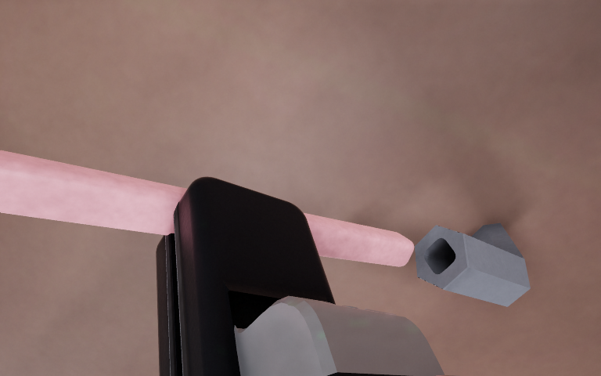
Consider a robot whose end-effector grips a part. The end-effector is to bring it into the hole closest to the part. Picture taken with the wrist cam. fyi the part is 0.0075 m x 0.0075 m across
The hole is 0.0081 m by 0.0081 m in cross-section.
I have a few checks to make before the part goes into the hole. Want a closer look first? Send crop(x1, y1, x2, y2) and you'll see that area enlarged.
crop(330, 196, 510, 376)
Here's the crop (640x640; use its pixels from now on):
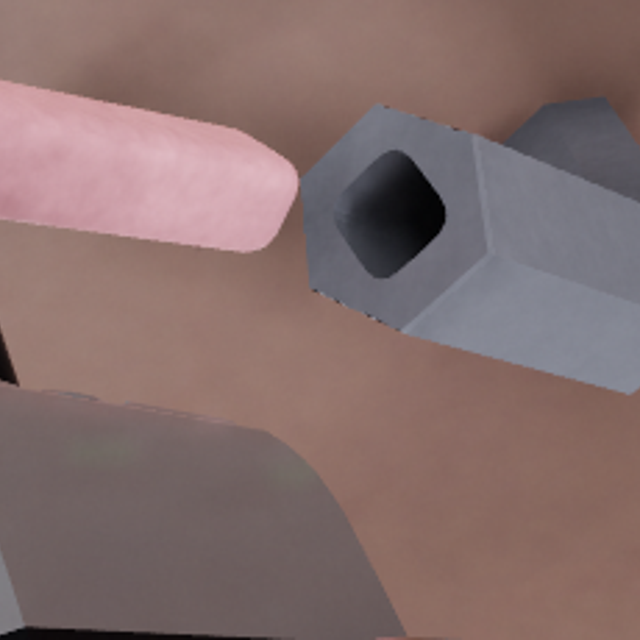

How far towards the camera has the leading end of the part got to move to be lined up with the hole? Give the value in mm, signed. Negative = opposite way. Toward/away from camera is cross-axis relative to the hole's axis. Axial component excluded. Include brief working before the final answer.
Leading end at (260, 193), hole at (387, 213)
Gap along the axis ≈ 10.7 mm
Pushed straight in, it lands at (350, 222)
Its miss has a component of 32.9 px farther from the camera
Scale that way ≈ 11.3 px/mm
Offset = 32.9 / 11.3 = 2.9 mm
Answer: +2.9

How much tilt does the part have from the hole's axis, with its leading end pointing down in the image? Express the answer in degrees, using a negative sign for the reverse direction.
-5

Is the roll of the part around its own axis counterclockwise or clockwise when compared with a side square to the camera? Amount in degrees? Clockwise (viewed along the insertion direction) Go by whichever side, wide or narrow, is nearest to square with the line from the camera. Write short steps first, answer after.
Across its leading end, its midline runs from (240, 235) to (281, 151)
Square to the camera, that would run from (254, 240) to (267, 145)
So it's rolled about 21° clockwise
Answer: 21 deg clockwise

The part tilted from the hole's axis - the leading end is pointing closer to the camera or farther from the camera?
Farther

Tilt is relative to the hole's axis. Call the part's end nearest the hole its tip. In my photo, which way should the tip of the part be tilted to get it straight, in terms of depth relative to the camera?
Toward the camera

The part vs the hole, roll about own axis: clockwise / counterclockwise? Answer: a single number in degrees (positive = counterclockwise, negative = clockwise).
+20

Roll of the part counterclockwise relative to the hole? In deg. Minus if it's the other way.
+20

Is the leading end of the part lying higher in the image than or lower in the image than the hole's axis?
Lower

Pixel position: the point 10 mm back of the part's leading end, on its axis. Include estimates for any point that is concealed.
(174, 178)

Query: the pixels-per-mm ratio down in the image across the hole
13.4

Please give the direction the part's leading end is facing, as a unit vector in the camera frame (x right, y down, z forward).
[0.75, 0.20, 0.63]

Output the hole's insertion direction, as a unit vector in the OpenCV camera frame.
[0.78, 0.29, 0.56]

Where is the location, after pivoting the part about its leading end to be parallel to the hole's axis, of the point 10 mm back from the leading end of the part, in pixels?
(168, 162)

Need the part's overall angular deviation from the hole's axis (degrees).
7
